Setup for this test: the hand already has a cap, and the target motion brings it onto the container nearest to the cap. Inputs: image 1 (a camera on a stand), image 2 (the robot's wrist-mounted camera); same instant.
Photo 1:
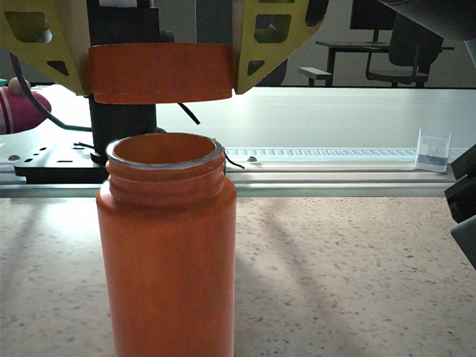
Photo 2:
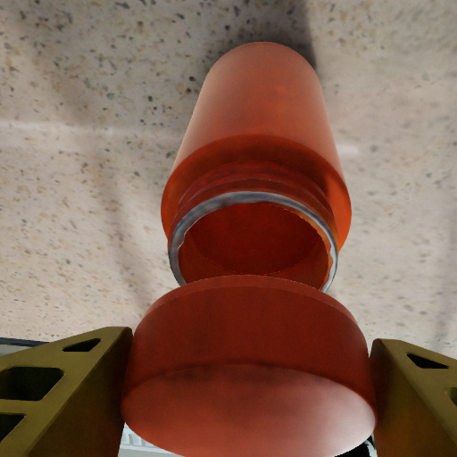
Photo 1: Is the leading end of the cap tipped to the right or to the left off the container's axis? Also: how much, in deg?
Right, 1 degree
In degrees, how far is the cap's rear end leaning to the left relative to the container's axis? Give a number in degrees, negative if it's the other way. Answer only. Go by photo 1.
1
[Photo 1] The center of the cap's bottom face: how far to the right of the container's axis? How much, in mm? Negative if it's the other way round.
1
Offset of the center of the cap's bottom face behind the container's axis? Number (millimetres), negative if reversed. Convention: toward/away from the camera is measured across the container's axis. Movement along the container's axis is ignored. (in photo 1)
10
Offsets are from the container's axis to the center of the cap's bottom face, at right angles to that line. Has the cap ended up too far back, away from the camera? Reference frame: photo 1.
Yes
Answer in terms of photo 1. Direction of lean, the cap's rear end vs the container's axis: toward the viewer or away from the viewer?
Away
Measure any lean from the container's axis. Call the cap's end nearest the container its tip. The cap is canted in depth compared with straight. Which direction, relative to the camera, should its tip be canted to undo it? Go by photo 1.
Away from the camera
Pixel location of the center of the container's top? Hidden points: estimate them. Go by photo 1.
(165, 146)
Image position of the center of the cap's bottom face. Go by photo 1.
(165, 98)
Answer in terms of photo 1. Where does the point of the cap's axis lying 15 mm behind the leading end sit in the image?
(162, 56)
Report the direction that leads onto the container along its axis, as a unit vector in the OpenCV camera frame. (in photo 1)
[-0.02, 0.93, 0.37]
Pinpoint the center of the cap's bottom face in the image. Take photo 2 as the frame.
(248, 344)
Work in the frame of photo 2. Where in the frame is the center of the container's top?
(252, 265)
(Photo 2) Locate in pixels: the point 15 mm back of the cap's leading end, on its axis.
(246, 409)
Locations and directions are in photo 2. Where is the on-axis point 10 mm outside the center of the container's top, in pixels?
(250, 295)
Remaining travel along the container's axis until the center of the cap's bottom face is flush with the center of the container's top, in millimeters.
16 mm
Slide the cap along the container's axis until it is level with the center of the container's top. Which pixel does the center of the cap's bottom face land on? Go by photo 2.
(251, 294)
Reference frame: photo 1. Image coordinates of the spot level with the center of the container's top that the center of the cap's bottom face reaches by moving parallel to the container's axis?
(167, 139)
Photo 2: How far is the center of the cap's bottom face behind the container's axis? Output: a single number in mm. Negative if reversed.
10
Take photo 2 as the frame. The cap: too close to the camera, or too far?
Too far
